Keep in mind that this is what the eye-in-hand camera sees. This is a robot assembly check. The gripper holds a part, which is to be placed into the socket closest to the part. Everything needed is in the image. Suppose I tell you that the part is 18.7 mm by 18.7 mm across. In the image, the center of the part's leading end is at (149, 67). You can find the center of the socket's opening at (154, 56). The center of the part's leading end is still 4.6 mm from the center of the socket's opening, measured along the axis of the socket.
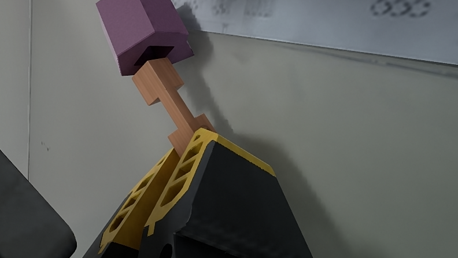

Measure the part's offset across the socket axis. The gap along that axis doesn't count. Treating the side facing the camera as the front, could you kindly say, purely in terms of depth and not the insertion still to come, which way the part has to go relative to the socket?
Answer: Toward the front
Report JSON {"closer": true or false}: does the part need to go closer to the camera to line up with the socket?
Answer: {"closer": true}
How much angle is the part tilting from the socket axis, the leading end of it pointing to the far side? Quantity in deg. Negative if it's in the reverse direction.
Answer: -7
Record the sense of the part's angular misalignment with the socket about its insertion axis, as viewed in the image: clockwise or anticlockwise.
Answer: clockwise
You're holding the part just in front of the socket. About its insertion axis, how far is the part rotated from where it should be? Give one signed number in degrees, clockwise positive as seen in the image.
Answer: +6°
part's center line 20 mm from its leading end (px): (166, 94)
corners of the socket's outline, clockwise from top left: (148, 45), (175, 46), (158, 64), (133, 65)
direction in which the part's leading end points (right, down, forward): [-0.54, -0.82, 0.18]
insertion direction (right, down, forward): [-0.42, -0.85, 0.32]
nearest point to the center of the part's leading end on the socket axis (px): (157, 62)
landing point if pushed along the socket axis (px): (146, 61)
